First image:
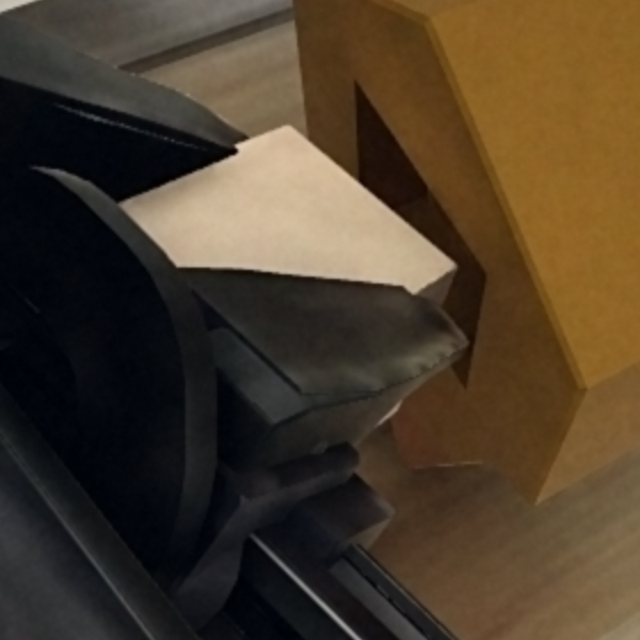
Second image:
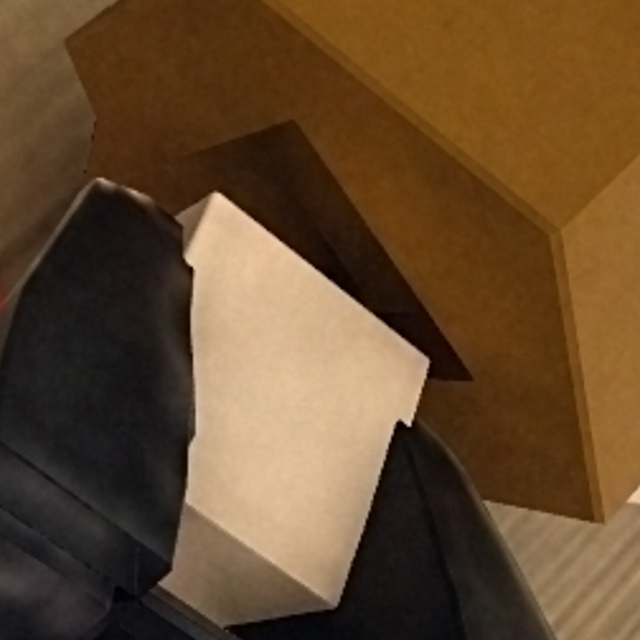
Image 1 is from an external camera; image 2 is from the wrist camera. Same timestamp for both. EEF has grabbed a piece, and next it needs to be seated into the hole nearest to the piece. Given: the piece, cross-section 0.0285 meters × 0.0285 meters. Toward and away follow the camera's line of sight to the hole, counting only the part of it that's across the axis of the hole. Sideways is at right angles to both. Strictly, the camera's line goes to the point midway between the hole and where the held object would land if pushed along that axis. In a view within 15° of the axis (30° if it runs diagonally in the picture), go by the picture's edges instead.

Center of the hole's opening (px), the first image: (414, 245)
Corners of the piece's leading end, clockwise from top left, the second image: (70, 282), (216, 187), (433, 359), (260, 421)
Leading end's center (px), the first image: (347, 274)
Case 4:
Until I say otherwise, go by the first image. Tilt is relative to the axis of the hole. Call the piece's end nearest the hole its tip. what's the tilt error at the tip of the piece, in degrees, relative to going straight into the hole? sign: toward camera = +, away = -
-25°
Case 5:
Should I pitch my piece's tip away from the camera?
No.
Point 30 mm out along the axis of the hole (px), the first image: (197, 340)
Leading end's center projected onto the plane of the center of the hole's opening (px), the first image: (413, 245)
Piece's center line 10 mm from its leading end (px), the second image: (208, 395)
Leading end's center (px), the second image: (241, 318)
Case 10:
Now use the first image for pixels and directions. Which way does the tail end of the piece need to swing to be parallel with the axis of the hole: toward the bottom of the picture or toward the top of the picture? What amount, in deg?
4° up
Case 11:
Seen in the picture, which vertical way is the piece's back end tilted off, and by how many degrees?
Down, 4°
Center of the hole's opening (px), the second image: (305, 262)
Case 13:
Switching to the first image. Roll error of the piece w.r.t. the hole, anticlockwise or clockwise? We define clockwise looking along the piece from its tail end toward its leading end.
Anticlockwise
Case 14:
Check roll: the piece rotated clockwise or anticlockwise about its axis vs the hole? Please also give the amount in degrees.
3° anticlockwise
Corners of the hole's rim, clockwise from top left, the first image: (354, 77), (487, 274), (465, 390), (360, 224)
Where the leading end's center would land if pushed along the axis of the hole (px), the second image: (304, 261)
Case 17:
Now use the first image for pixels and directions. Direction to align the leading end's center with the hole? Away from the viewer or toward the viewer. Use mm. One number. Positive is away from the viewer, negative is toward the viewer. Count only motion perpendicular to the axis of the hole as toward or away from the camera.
-0.1
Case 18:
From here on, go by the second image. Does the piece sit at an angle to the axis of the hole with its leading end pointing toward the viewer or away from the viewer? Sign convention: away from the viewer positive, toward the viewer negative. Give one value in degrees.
15
